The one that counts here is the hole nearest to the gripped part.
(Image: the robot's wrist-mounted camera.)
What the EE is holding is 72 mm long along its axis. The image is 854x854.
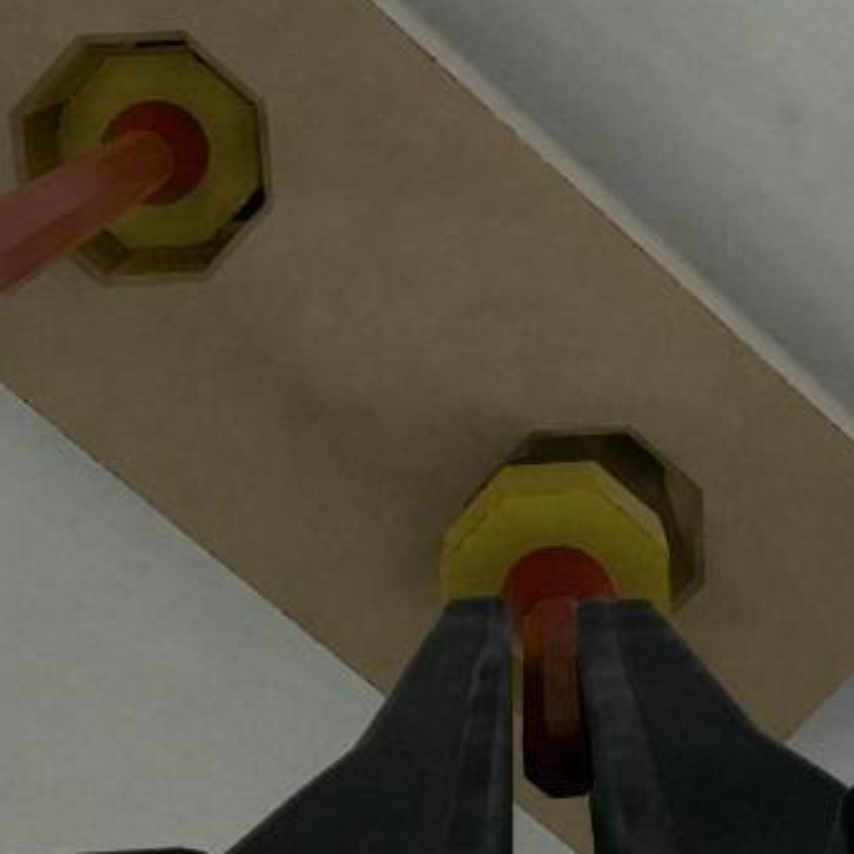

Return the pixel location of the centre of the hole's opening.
x=585, y=543
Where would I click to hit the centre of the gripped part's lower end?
x=553, y=526
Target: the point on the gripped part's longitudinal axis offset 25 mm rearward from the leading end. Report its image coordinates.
x=556, y=588
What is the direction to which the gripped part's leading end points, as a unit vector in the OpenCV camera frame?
[-0.05, -0.16, 0.99]
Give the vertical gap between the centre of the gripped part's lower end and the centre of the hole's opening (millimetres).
2.3 mm
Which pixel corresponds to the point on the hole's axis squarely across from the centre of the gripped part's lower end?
x=587, y=549
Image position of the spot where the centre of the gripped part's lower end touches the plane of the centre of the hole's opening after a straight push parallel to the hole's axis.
x=553, y=520
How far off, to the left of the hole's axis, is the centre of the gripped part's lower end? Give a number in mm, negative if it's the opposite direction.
3.2
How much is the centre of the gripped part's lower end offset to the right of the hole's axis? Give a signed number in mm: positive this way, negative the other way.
-3.2
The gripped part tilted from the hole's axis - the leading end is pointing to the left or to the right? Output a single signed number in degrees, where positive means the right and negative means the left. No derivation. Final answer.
0.7
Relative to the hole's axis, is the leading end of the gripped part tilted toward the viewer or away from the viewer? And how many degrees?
away, 4.0°
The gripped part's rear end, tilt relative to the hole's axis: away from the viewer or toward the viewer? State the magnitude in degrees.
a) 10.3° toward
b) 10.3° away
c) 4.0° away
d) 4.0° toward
d
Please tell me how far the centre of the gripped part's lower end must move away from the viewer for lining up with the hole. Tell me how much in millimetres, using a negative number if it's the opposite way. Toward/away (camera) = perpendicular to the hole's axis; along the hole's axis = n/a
3.1
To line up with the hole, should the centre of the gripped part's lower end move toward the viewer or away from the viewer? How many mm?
away, 3.1 mm
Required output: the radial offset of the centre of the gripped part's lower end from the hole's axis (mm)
4.5 mm
